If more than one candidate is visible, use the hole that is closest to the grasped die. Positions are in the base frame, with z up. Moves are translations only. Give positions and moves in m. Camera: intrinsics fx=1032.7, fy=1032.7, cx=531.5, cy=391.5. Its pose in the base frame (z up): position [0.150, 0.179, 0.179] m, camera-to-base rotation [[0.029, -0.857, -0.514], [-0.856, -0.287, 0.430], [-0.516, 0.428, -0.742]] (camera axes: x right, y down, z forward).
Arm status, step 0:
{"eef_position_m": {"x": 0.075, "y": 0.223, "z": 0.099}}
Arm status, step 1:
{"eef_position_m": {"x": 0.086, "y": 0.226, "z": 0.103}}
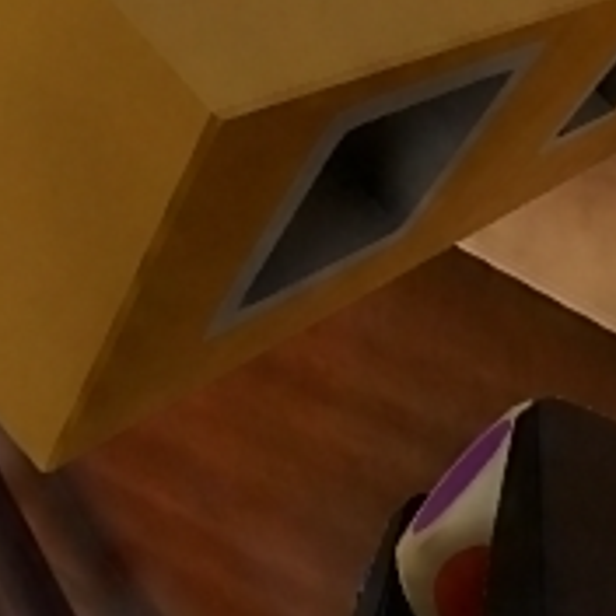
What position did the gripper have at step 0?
{"x": 0.075, "y": 0.223, "z": 0.099}
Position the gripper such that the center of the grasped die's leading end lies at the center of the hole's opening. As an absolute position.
{"x": 0.112, "y": 0.240, "z": 0.097}
